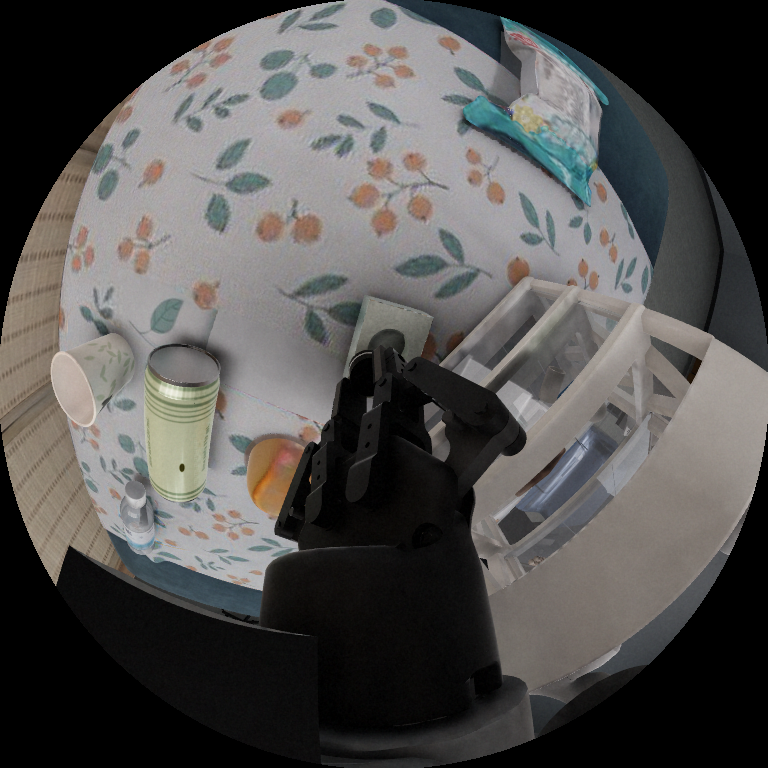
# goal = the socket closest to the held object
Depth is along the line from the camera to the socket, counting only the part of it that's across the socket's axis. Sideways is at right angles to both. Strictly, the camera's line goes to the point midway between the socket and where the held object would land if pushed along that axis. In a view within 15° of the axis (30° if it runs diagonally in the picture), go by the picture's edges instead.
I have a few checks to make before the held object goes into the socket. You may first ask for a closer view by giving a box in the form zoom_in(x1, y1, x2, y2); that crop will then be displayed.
zoom_in(280, 280, 450, 450)
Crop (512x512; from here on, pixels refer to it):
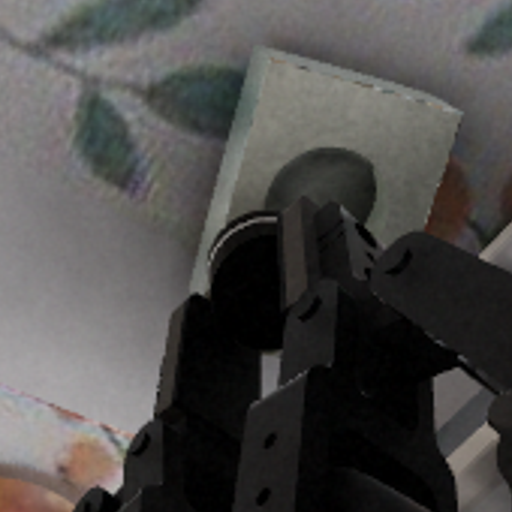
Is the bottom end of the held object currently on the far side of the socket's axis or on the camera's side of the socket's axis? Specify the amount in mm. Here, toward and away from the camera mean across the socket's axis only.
far side, 0.6 mm
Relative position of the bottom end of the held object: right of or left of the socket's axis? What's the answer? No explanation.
left
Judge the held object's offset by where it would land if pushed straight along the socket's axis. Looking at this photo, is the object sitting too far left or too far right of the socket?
It's sitting too far left.
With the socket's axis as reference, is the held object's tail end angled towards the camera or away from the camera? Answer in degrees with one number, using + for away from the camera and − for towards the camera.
-0.6
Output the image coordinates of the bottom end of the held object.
(262,261)
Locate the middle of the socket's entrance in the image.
(327,209)
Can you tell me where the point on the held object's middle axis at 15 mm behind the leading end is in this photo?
(271,285)
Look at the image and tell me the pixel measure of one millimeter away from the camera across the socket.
3.7
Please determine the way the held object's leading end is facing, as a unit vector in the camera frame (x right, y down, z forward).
[-0.19, -0.42, 0.89]
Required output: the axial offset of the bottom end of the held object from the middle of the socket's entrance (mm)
10.4 mm
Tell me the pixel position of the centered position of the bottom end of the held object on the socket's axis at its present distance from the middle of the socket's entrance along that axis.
(336,222)
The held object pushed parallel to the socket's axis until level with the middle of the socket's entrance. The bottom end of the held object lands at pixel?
(257,246)
